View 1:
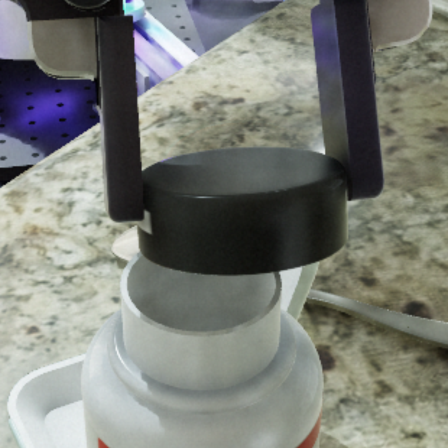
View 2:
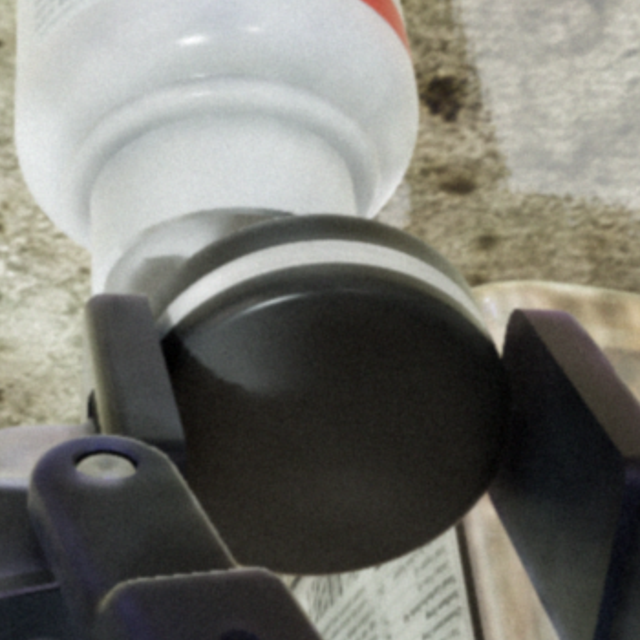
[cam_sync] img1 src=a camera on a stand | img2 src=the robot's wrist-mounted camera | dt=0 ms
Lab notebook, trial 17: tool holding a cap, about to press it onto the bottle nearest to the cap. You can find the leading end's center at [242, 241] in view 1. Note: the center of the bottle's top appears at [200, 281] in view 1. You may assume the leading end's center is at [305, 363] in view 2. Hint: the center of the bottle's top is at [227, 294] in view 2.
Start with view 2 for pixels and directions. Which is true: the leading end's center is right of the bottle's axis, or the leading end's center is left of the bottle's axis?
right
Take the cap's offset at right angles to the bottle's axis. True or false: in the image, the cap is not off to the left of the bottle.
True
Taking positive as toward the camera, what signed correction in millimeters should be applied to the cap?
+1.8 mm
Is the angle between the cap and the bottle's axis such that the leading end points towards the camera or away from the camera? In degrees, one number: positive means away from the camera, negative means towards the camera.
+19.5
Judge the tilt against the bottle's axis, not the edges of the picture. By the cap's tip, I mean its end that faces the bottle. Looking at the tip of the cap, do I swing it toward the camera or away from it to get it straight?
Toward
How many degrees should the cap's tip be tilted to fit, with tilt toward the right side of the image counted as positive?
2.9°
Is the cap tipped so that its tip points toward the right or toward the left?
Its tip points toward the left.
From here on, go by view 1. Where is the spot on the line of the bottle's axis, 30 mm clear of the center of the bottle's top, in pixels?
[199, 152]
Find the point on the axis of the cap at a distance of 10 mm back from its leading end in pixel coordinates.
[239, 191]
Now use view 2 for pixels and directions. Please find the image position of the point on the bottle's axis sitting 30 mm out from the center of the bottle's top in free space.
[247, 525]
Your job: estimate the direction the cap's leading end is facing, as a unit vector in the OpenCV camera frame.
[0.01, -0.54, 0.84]
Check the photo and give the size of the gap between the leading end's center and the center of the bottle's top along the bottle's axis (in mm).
9.3
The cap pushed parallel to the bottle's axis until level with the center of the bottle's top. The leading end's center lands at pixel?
[297, 296]
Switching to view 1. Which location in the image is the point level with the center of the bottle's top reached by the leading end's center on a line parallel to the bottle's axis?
[241, 279]
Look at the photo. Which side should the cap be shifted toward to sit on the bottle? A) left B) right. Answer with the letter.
A
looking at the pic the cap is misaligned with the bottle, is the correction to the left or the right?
to the left
